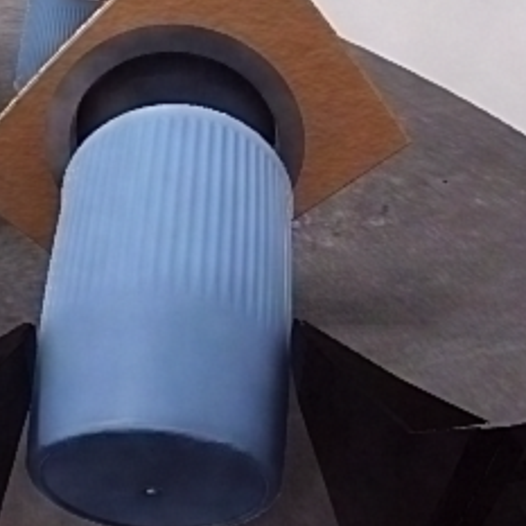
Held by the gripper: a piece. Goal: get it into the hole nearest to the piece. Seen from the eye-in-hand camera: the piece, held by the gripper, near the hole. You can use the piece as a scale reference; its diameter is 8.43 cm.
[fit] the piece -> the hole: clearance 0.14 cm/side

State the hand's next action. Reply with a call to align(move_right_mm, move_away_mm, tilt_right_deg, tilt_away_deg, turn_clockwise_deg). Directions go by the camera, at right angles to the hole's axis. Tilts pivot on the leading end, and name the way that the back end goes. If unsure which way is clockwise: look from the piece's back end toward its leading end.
align(-3.7, -5.0, 0, 1, 0)
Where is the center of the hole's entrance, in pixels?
(172, 152)
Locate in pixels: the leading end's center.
(176, 211)
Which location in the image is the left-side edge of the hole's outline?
(69, 143)
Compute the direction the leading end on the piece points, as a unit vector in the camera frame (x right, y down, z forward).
[0.04, -0.64, 0.76]
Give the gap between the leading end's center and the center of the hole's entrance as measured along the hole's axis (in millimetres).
34 mm
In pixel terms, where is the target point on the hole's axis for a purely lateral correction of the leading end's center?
(167, 198)
